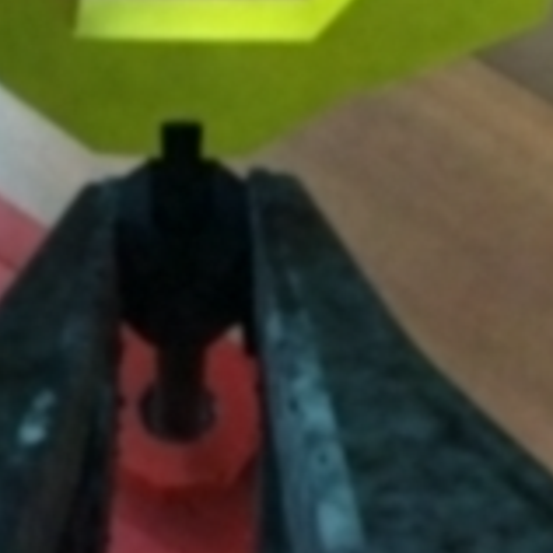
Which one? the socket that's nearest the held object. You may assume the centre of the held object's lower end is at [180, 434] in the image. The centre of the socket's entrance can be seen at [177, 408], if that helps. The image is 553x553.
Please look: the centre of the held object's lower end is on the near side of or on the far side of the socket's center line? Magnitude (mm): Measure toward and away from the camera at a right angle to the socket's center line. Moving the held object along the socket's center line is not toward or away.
4.4 mm to the near side

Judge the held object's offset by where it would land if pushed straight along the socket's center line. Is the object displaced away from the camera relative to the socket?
No

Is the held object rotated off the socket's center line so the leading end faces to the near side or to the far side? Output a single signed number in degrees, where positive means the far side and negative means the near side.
-8

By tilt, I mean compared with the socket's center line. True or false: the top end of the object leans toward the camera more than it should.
False

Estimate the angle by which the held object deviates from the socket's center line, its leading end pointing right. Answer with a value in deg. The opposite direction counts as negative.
1
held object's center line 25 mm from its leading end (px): [180, 354]
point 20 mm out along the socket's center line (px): [180, 365]
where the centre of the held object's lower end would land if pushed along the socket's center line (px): [179, 438]
